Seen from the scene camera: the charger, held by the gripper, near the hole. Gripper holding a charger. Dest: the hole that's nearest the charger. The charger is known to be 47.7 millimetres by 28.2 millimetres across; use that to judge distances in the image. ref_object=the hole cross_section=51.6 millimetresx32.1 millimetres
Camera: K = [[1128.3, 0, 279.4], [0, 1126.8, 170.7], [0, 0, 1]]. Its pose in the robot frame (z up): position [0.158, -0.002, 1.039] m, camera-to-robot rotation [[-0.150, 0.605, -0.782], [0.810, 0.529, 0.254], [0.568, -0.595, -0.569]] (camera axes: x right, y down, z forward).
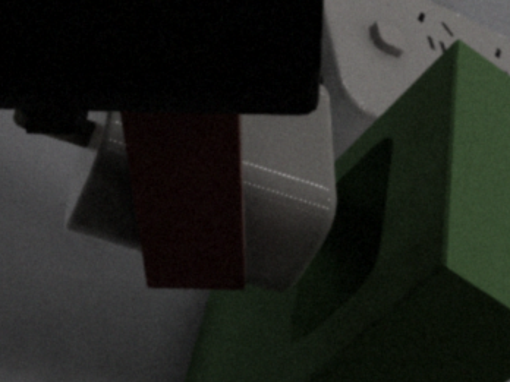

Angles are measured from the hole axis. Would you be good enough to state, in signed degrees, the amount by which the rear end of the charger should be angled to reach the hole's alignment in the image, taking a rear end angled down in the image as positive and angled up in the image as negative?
-14.6°
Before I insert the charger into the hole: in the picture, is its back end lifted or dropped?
Dropped
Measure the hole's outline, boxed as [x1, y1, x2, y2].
[289, 137, 392, 342]
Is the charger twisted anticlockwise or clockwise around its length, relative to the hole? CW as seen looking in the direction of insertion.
anticlockwise
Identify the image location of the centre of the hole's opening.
(342, 235)
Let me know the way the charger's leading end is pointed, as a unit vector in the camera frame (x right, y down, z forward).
[0.92, 0.30, 0.27]
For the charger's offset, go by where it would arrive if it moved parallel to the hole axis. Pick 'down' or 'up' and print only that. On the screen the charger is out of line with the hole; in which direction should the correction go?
down
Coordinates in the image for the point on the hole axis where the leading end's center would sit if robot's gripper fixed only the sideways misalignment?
(293, 204)
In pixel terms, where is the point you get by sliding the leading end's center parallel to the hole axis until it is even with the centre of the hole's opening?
(359, 220)
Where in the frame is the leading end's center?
(309, 187)
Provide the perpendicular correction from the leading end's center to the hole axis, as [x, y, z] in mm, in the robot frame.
[-0.2, 0.0, -6.3]
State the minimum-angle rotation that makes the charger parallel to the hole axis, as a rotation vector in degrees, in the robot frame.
[-11, 0, -10]
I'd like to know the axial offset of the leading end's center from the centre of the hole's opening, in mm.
13.4
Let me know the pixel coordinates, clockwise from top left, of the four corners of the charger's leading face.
(332, 77), (343, 220), (285, 307), (283, 161)
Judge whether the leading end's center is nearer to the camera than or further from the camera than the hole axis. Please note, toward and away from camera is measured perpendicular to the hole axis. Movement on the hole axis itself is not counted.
nearer
